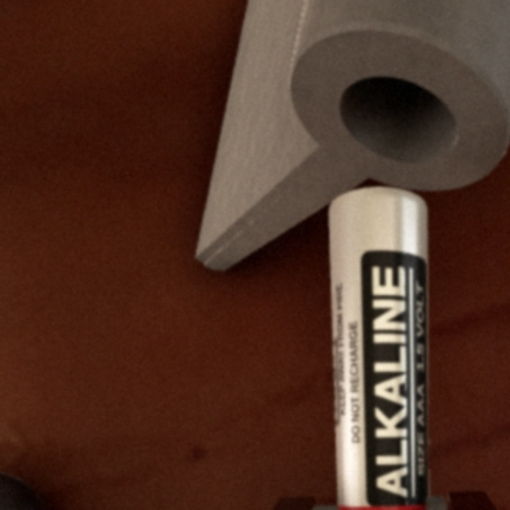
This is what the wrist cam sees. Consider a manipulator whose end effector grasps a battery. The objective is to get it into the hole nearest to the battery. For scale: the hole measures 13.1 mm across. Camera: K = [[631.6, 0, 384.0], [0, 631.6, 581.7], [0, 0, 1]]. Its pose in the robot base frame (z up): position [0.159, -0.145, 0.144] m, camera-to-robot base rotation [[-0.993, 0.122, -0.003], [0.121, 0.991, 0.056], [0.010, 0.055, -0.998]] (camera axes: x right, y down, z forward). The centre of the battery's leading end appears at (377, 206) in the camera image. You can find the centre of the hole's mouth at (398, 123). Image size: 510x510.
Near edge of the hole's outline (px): (408, 80)
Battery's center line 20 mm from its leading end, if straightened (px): (336, 395)
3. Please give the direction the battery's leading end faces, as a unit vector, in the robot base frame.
[-0.10, -0.99, 0.11]
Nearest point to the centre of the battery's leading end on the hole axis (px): (377, 218)
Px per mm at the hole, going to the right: 9.4
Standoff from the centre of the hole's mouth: 10.2 mm
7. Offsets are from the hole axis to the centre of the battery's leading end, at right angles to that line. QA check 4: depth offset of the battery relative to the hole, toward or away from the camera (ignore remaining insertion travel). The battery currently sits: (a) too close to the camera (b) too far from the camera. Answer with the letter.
a
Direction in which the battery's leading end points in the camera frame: [-0.02, -0.99, -0.16]
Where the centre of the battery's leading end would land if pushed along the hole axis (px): (399, 107)
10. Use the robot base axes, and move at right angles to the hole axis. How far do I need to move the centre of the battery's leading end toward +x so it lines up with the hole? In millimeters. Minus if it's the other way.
0.0
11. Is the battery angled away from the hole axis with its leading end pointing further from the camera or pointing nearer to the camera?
Nearer
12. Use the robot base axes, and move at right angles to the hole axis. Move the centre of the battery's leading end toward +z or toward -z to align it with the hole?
-z
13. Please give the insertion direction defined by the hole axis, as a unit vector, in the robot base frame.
[-0.34, -0.94, 0.00]
